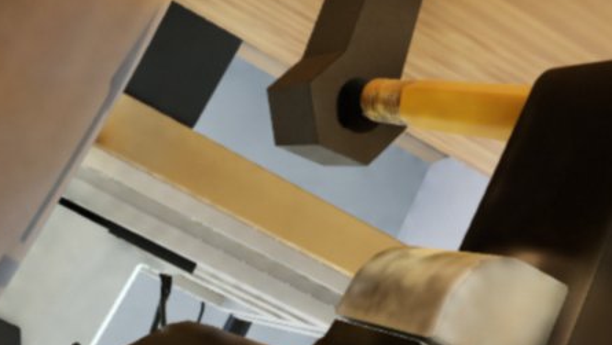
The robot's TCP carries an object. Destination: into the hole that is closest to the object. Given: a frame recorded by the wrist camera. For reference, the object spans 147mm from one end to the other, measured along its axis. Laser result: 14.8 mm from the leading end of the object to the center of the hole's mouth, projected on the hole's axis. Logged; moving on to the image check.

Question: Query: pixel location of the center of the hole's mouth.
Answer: [360, 106]

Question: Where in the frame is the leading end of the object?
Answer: [378, 100]

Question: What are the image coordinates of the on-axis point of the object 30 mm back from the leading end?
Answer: [478, 110]

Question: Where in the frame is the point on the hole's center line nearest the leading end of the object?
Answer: [403, 102]

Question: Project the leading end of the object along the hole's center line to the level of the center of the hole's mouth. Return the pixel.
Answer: [336, 104]

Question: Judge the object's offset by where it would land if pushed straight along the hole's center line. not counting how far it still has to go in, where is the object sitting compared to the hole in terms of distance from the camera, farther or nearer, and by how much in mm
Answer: nearer, 5 mm

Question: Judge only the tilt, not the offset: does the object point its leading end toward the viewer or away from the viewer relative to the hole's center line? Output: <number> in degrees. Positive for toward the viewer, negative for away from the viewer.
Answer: -4
